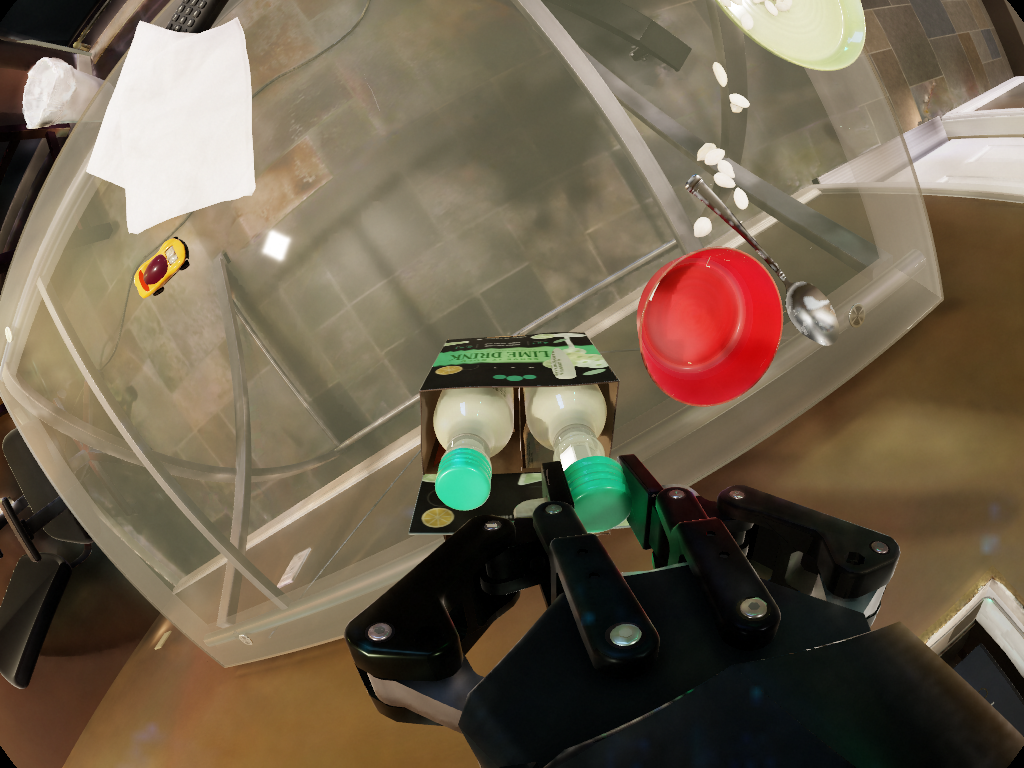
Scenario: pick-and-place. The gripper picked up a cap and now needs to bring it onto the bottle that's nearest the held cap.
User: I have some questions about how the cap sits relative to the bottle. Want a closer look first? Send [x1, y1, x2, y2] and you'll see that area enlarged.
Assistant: [490, 370, 660, 540]
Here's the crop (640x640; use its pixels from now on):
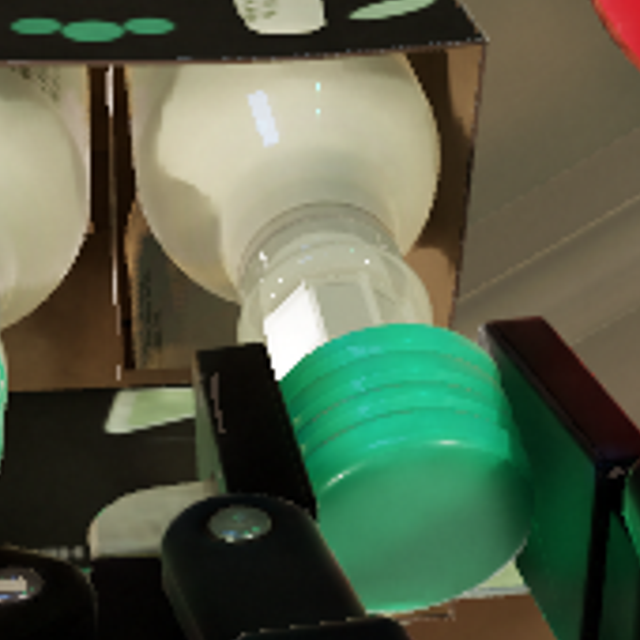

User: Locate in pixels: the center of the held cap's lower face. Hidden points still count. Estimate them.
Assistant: (381, 411)

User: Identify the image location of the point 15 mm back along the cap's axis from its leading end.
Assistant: (408, 518)

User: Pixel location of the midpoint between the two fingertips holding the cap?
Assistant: (373, 416)

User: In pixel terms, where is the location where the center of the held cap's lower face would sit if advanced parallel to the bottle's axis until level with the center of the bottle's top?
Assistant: (345, 292)

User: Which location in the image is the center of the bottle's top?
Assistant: (355, 399)

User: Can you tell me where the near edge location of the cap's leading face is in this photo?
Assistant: (356, 324)

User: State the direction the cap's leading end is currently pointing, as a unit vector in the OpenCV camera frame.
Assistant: [-0.04, -0.53, 0.85]

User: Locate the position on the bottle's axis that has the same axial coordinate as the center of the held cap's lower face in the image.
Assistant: (390, 525)

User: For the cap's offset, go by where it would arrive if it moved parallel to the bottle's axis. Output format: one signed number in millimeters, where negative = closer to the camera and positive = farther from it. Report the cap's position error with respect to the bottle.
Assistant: -15.0

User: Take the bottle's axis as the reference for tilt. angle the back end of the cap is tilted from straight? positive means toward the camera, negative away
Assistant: -11°

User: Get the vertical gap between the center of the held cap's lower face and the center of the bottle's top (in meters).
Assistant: 0.0252 m
